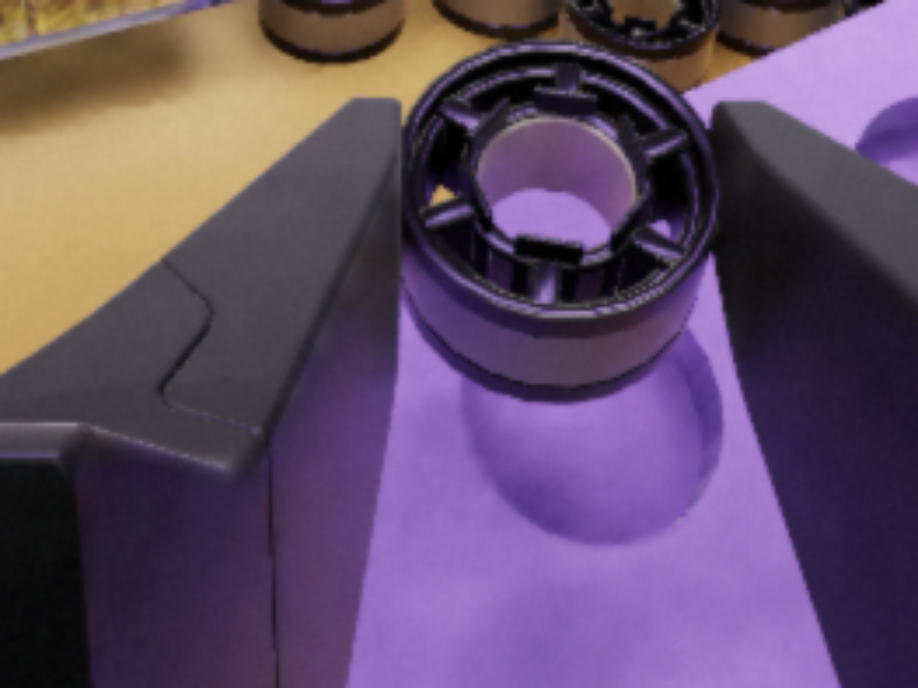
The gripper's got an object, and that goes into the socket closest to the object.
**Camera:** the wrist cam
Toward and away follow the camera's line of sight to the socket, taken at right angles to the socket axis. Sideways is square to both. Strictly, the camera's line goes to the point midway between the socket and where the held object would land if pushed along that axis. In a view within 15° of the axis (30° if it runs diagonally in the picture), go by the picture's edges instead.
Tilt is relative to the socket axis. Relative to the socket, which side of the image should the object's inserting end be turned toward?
Left
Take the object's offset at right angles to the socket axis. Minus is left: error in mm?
-10 mm
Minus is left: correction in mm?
10 mm
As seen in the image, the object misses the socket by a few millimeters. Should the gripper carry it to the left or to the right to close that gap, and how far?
To the right, 10 mm
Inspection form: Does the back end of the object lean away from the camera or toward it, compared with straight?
The back end leans 4° away from the camera.
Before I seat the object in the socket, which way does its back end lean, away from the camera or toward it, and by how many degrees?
Away from the camera, by 4 degrees.
